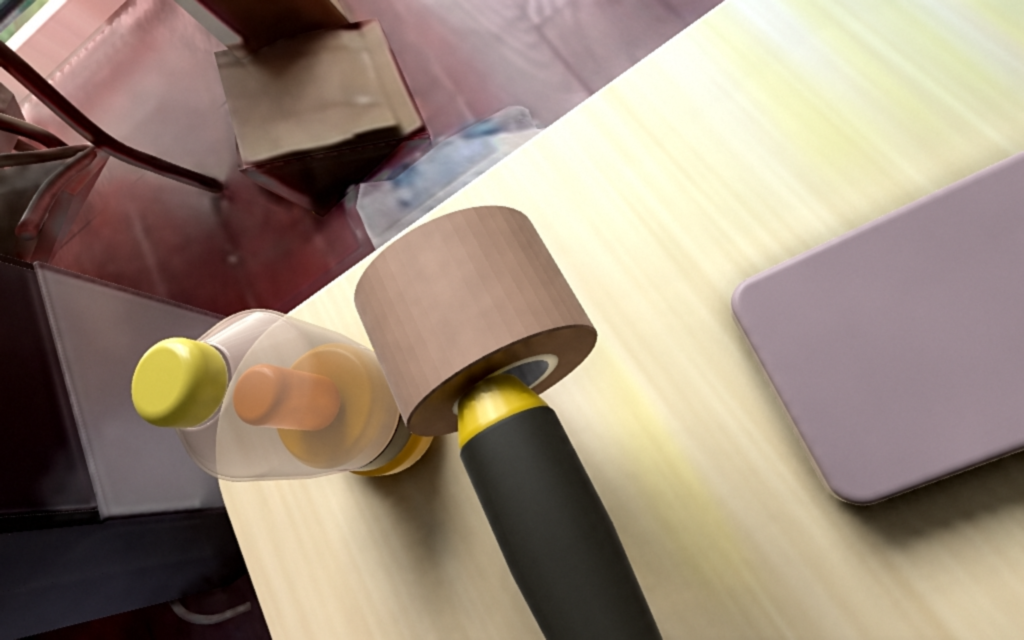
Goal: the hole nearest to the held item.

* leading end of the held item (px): [483, 383]
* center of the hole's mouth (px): [506, 385]
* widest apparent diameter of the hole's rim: 97 px
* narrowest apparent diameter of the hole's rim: 26 px
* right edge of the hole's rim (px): [549, 364]
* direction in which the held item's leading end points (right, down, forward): [-0.43, -0.82, 0.36]
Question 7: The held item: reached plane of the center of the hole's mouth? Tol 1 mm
yes
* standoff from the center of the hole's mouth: 0.6 mm
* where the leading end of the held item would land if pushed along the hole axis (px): [482, 381]
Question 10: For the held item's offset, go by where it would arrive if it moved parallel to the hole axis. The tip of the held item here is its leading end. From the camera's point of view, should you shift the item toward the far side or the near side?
The far side
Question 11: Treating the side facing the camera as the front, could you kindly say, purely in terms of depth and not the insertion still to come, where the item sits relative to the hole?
In front of it
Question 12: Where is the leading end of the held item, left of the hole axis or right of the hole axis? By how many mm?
left, 4.6 mm
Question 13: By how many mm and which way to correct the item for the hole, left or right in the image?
4.6 mm right
